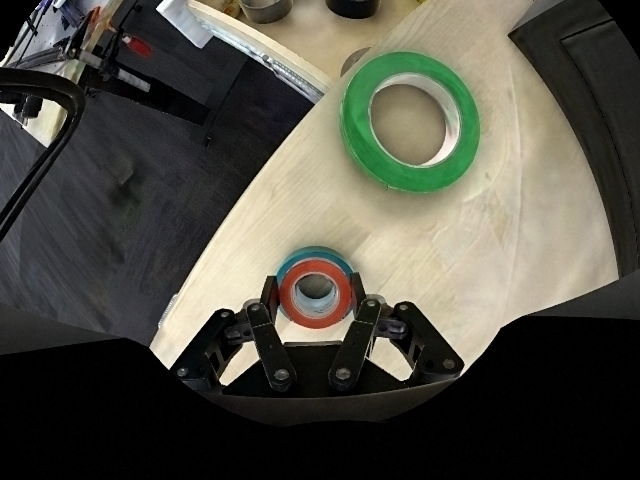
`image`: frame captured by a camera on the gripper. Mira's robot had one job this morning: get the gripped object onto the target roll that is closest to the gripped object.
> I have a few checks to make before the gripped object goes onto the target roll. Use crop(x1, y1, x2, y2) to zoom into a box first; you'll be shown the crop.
crop(230, 190, 410, 370)
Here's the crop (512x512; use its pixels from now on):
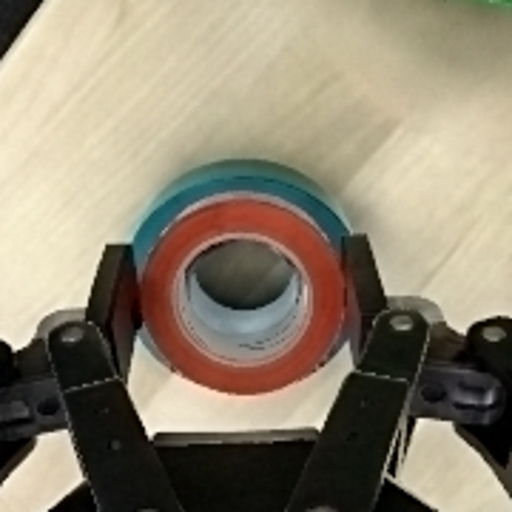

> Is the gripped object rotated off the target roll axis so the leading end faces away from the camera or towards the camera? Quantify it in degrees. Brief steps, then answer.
If it were straight, the gripped object would be seen about 26° from end-on
It's seen about 14° from end-on
Its rear end leans 26 - 14 = 12° towards the camera, so its leading end points away from the camera
So: 12 deg away

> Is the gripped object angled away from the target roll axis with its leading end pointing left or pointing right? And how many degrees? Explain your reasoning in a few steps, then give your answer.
Leading end at [243, 282]
10 mm back along its center line: [242, 291]
If it were straight, that would be at [242, 298]
The difference has a component of 0.5 px left
At about 3.76 px/mm, that's 0.5 / 3.76 = 0.1 mm
Its rear end leans asin(0.1 / 10) = 1° that way, so its leading end points right
So: 1 deg right

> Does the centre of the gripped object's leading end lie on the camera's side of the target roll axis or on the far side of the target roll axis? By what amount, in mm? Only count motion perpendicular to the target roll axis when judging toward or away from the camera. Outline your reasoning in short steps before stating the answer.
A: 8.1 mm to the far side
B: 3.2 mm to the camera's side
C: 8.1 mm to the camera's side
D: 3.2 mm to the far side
Leading end at [243, 282], target roll at [243, 293]
Gap along the axis ≈ 9.2 mm
Pushed straight on, it lands at [244, 268]
Its miss has a component of 24.9 px towards the camera
Scale that way ≈ 3.06 px/mm
Offset = 24.9 / 3.06 = 8.1 mm
So: C

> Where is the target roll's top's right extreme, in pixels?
[365, 296]

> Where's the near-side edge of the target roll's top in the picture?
[247, 176]

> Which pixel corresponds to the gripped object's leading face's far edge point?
[240, 370]

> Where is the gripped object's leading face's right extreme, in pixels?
[337, 285]

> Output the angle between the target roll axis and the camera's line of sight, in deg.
27

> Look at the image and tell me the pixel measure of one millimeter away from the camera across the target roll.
3.0
